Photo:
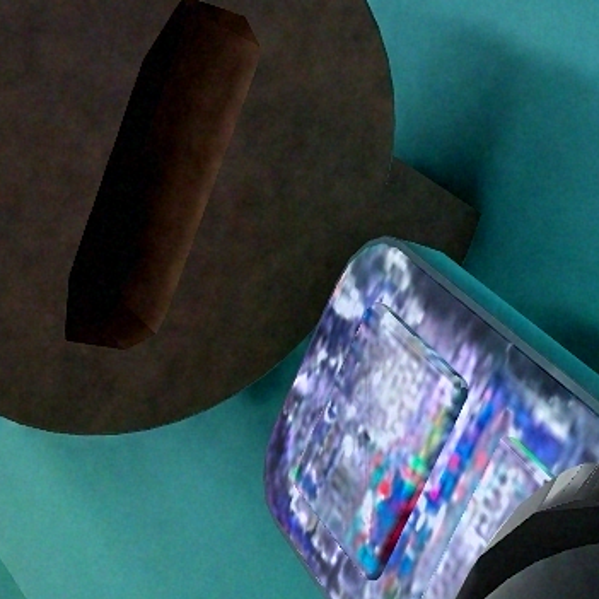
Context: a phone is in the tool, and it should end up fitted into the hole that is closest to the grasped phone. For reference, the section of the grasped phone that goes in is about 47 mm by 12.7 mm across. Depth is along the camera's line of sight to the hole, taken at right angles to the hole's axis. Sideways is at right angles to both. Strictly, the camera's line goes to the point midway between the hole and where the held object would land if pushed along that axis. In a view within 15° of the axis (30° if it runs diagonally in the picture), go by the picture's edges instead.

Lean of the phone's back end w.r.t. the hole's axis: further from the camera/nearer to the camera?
nearer
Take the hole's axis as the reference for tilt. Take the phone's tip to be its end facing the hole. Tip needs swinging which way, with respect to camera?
Toward the camera.
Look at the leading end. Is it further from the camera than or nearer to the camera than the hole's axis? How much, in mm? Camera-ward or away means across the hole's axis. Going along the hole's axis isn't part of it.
further, 32.5 mm
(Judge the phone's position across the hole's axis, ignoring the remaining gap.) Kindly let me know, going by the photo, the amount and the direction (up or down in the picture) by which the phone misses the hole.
Down, 4.8 mm
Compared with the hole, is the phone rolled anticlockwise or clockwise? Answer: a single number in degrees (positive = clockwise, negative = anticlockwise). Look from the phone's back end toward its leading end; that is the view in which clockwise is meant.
0
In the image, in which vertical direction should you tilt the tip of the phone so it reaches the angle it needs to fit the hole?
Down
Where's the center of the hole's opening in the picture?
[158, 183]
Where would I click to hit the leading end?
[327, 357]
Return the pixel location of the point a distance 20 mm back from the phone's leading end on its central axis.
[386, 422]
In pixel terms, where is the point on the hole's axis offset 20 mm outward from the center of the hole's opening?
[225, 233]
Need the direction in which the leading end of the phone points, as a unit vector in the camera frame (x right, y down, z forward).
[-0.41, -0.46, 0.79]
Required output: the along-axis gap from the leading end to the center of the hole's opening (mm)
15.3 mm
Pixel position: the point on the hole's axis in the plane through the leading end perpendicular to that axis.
[208, 221]
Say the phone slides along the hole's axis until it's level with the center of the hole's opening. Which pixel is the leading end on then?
[276, 316]
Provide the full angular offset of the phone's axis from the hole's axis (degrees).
7°
